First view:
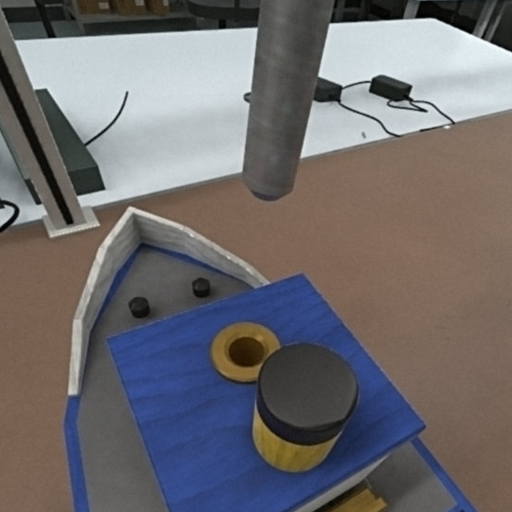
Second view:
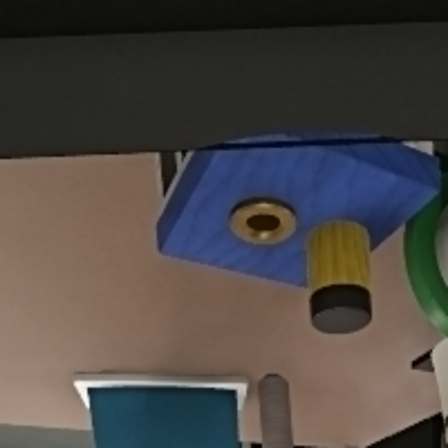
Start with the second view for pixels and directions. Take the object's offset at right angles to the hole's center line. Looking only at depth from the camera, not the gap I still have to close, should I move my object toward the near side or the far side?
Toward the far side.
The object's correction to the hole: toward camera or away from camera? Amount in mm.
Away from camera, 4.1 mm.
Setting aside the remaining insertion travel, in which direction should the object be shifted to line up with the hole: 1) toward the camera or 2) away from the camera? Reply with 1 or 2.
2
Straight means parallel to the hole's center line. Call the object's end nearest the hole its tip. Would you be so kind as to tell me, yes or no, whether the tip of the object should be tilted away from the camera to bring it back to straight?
No
